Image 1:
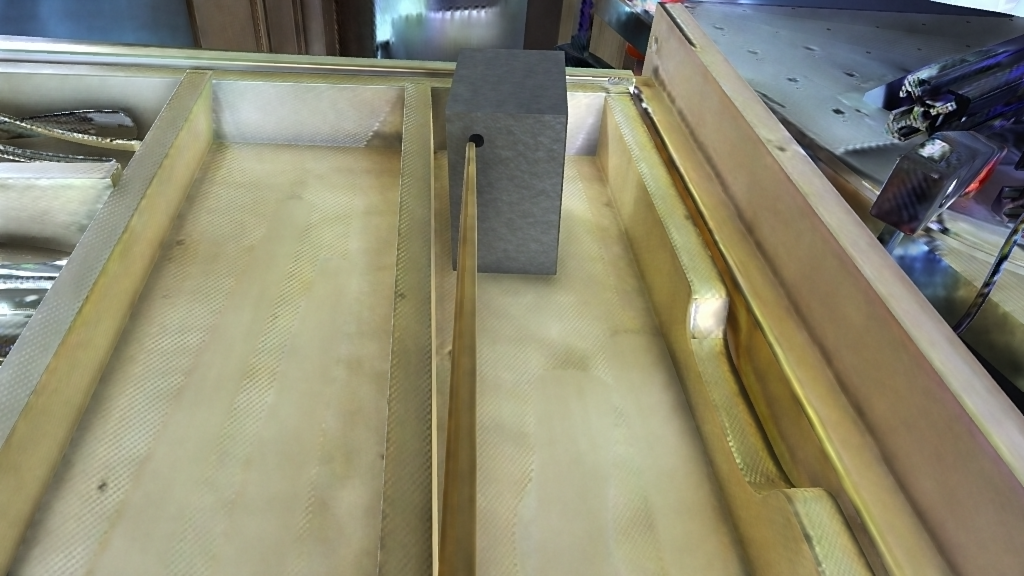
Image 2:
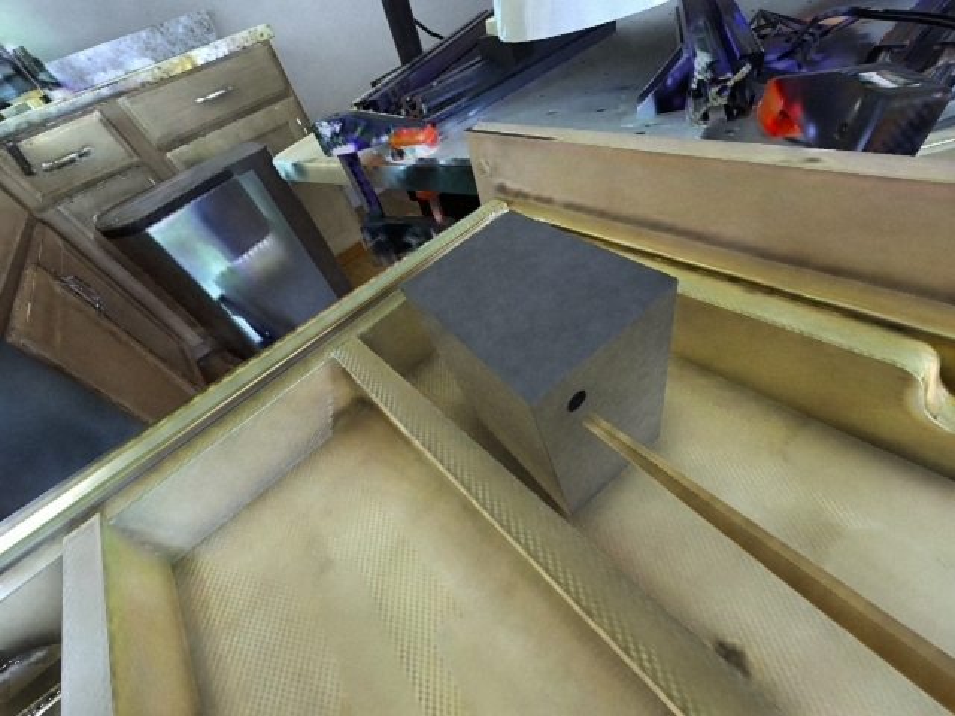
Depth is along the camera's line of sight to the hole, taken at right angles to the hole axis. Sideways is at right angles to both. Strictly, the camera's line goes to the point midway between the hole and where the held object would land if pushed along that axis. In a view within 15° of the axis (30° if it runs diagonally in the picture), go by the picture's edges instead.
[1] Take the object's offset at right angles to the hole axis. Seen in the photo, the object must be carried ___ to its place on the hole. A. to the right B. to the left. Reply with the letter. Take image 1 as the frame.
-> A

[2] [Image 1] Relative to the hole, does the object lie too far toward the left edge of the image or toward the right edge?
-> It lies too far toward the left edge.

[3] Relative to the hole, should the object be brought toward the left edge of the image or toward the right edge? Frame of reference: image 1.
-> It should be brought toward the right edge.

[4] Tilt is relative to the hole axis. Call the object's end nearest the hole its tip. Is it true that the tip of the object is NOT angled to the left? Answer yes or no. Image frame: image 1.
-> no
